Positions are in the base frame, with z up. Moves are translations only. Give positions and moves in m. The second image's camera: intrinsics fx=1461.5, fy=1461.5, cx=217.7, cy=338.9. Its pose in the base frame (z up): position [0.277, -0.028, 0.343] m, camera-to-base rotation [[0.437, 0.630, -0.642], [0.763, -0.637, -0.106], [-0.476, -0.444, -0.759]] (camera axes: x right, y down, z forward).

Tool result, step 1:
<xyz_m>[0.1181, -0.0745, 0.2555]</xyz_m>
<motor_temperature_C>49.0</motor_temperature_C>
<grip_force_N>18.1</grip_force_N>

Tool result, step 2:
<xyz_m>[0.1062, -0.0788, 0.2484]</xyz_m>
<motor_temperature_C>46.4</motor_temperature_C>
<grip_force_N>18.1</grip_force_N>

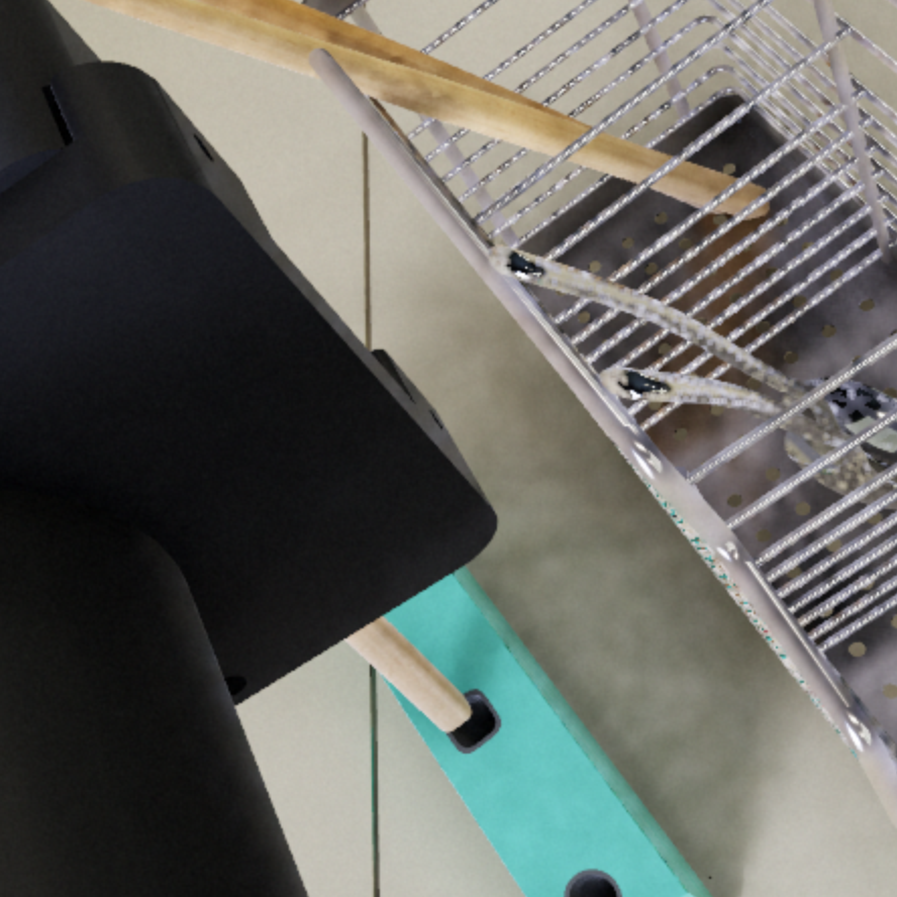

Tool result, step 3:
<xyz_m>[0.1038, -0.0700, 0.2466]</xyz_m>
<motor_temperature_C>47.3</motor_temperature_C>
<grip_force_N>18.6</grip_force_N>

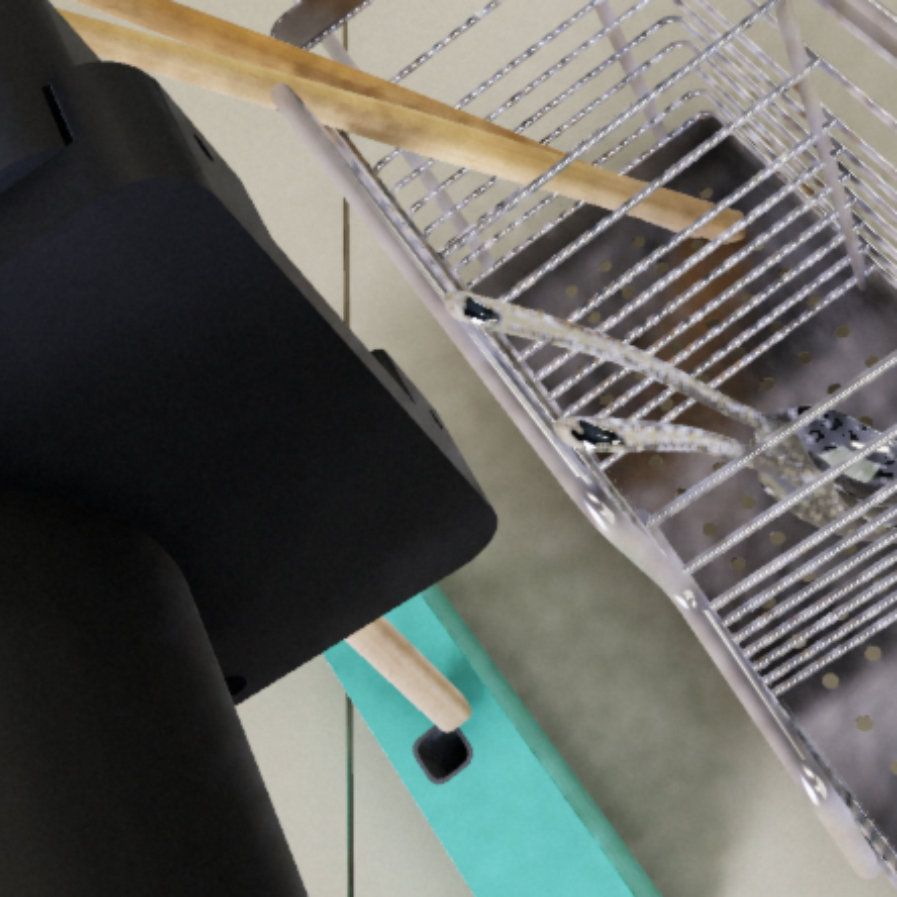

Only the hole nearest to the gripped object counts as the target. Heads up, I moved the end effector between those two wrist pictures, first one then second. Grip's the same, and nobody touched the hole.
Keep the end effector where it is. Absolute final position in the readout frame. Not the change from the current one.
[0.1038, -0.0700, 0.2466]
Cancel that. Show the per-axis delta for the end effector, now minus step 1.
[-0.0143, 0.0045, -0.0089]
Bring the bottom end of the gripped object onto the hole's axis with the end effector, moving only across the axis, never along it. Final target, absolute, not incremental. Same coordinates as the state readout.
[0.1089, -0.0772, 0.2466]
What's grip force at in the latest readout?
18.6 N
